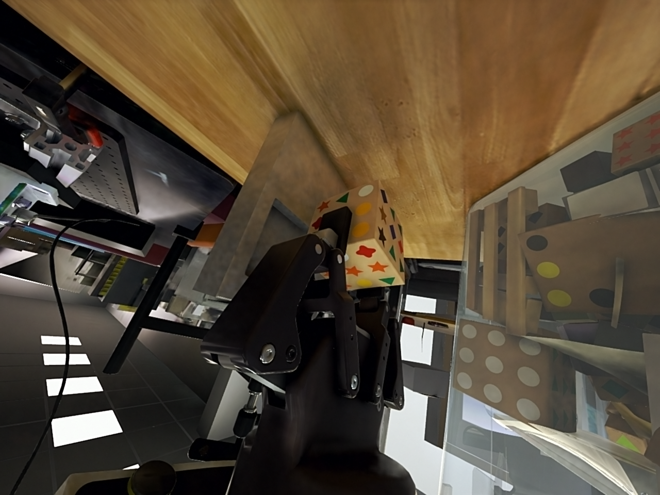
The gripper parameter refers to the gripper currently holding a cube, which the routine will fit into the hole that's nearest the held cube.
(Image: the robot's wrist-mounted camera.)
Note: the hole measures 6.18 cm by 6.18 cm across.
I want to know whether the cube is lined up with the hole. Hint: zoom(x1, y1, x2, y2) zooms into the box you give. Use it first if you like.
zoom(200, 80, 460, 340)
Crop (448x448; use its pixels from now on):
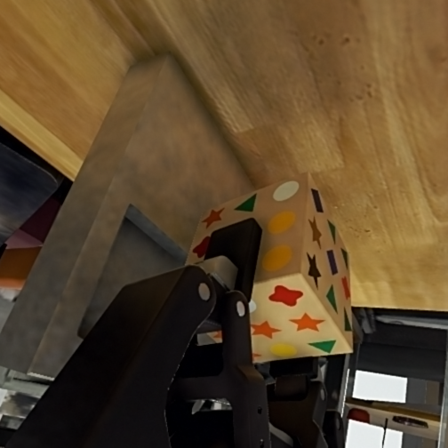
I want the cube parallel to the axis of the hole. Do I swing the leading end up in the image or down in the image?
Up
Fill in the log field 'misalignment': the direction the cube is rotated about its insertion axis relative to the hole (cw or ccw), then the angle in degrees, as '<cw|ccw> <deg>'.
cw 12.2
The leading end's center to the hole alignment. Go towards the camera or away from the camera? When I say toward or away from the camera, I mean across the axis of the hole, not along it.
Towards
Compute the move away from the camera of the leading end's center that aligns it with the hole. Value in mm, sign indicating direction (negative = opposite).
-25.7
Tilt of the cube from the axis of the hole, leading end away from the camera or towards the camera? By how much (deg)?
Away, 1.6°
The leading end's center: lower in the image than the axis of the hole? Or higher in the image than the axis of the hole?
Higher
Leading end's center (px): (220, 288)
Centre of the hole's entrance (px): (151, 294)
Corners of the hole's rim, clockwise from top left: (129, 201), (201, 266), (169, 372), (74, 336)
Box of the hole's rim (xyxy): [74, 201, 201, 372]
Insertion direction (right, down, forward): [-0.85, -0.05, 0.52]
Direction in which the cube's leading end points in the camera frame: [-0.83, 0.19, 0.53]
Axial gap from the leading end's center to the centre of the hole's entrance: 22.4 mm
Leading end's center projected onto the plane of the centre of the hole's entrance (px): (185, 286)
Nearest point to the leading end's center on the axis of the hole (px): (188, 297)
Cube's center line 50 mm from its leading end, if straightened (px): (317, 294)
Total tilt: 14.2°
